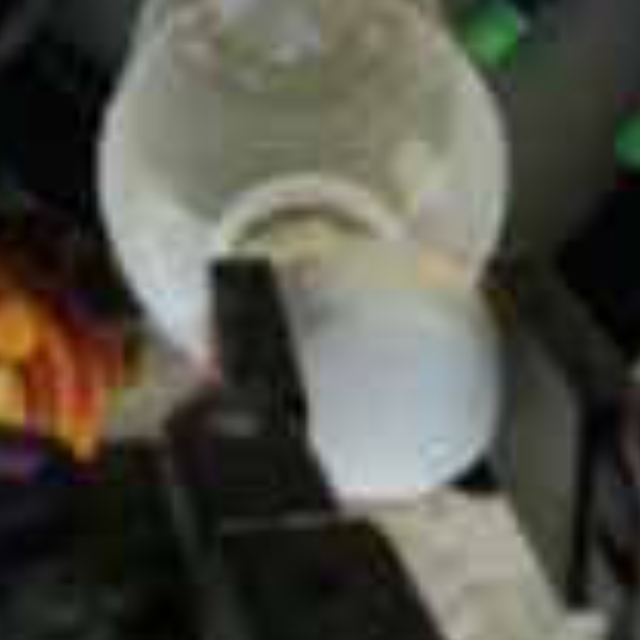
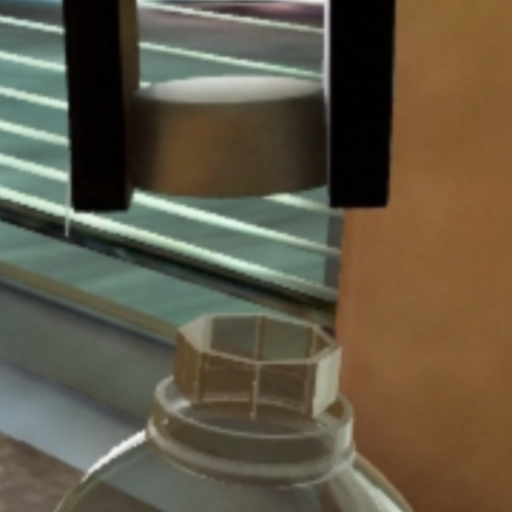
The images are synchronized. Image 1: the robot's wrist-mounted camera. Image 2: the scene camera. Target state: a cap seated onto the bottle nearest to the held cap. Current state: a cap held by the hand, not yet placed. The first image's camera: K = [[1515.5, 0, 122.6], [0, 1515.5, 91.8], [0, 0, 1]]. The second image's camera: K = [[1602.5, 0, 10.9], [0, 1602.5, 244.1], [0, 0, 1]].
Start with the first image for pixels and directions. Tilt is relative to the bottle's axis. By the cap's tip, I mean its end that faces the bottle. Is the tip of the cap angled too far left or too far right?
Too far left
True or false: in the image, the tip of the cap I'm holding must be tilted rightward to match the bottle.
True
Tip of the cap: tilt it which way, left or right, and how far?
5° to the right
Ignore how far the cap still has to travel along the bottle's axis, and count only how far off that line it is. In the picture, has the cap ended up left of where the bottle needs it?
No
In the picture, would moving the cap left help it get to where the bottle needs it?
Yes
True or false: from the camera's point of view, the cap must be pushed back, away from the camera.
True
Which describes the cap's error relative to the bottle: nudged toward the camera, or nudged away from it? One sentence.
It's nudged toward the camera.
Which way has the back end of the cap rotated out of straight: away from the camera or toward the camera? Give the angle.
Away from the camera, 3°
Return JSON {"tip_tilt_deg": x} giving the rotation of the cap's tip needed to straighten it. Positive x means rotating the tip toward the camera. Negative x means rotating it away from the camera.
{"tip_tilt_deg": -3}
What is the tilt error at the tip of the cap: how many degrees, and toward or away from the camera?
3° toward the camera
